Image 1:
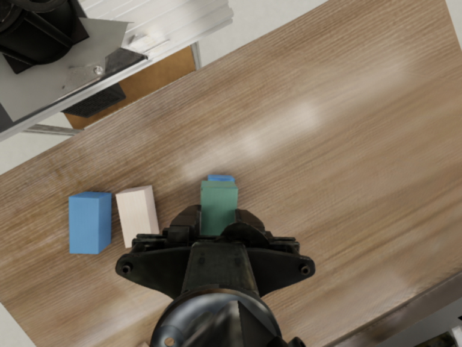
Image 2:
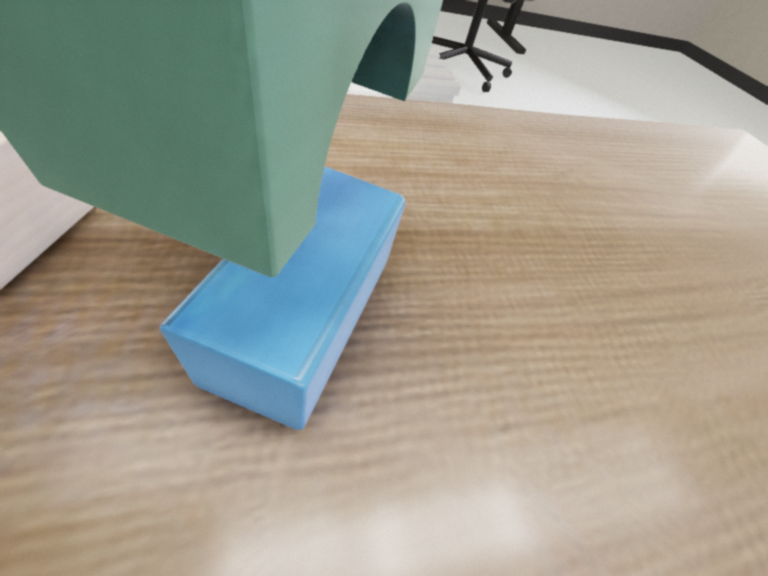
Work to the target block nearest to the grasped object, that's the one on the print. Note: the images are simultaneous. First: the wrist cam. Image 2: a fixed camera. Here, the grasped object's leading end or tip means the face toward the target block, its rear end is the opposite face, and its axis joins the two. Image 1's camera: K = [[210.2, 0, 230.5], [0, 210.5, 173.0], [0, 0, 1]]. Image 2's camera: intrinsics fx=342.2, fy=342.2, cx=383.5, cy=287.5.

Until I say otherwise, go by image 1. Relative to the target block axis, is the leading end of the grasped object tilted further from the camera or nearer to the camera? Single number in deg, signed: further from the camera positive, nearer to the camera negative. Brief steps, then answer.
Leading end at [216, 212]
20 mm back along its center line: [216, 220]
If it were straight, that would be at [216, 219]
The difference has a component of 0.7 px further from the camera
At about 1.12 px/mm, that's 0.7 / 1.12 = 0.6 mm
Its rear end leans asin(0.6 / 20) = 2° that way, so its leading end points nearer to the camera
Answer: -2
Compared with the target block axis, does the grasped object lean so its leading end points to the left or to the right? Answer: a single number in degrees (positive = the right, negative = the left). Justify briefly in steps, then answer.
Leading end at [216, 212]
20 mm back along its center line: [216, 220]
If it were straight, that would be at [216, 219]
The difference has a component of 0.0 px to the right
At about 1.16 px/mm, that's 0.0 / 1.16 = 0.0 mm
Its rear end leans asin(0.0 / 20) = 0° that way
Answer: 0
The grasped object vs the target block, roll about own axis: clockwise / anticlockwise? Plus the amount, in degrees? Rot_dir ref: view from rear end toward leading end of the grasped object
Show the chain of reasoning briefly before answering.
Across its leading end, its midline runs from [200, 211] to [231, 212]
Matched to the target block, that would run from [200, 211] to [231, 212]
So it's rolled about 0°
Answer: 0 degrees
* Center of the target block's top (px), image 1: [219, 205]
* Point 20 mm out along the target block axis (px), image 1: [220, 211]
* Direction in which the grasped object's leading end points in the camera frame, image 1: [-0.09, -0.16, 0.98]
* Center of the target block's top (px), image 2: [309, 245]
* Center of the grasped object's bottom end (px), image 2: [289, 115]
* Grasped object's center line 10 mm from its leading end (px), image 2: [286, 47]
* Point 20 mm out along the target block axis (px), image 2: [309, 169]
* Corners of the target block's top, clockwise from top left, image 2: [313, 159], [407, 195], [302, 390], [153, 325]
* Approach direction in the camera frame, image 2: [-0.18, 0.60, 0.78]
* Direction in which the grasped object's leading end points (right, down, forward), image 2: [-0.17, 0.57, 0.80]
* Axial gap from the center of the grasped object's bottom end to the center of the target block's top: 27.9 mm
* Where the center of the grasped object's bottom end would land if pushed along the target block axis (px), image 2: [294, 235]
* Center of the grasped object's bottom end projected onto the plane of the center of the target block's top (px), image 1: [215, 204]
